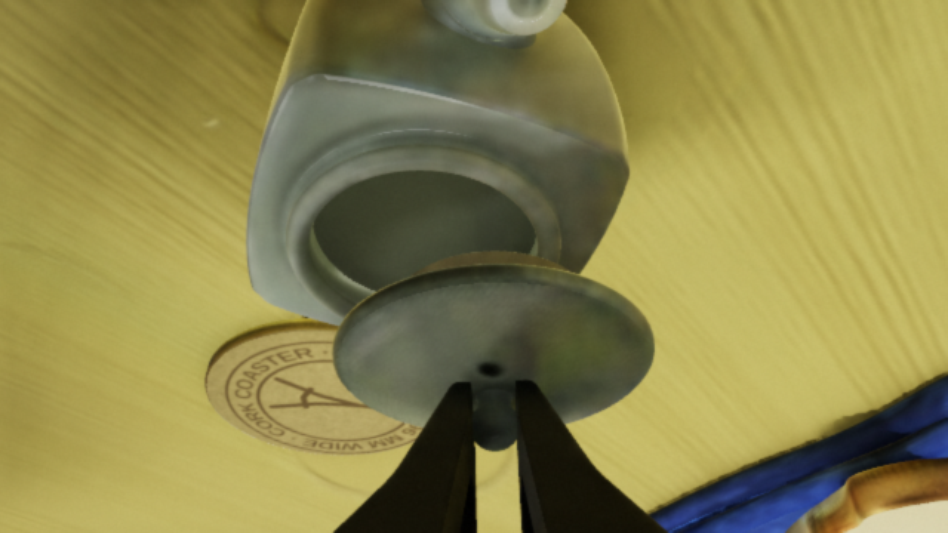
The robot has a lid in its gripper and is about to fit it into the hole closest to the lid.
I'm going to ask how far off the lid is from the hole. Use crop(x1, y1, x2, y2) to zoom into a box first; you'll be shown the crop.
crop(240, 3, 770, 533)
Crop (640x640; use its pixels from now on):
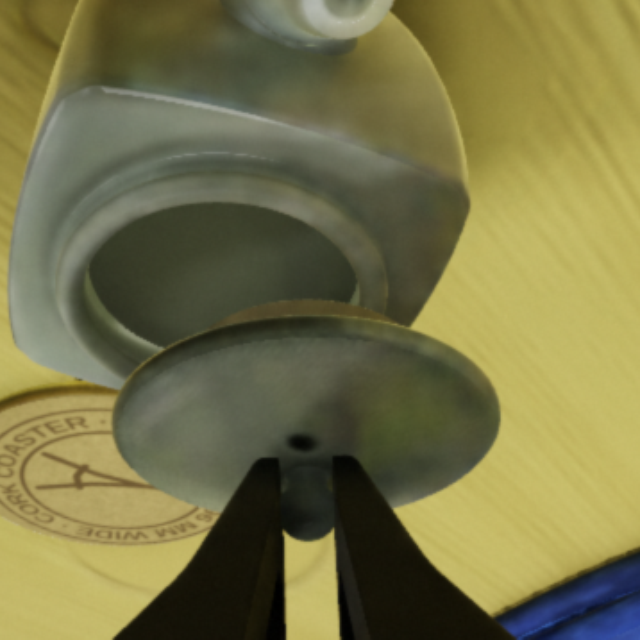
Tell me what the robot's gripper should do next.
Tilt the lid's tail end 5 degrees towards the camera, pivoting on its leading end. Move the lid 11.9 mm left and 10.2 mm towards the camera. Then guide it straight in.
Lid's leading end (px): (303, 370)
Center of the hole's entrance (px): (223, 312)
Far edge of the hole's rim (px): (227, 396)
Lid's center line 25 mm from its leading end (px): (308, 526)
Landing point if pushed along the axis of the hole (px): (302, 356)
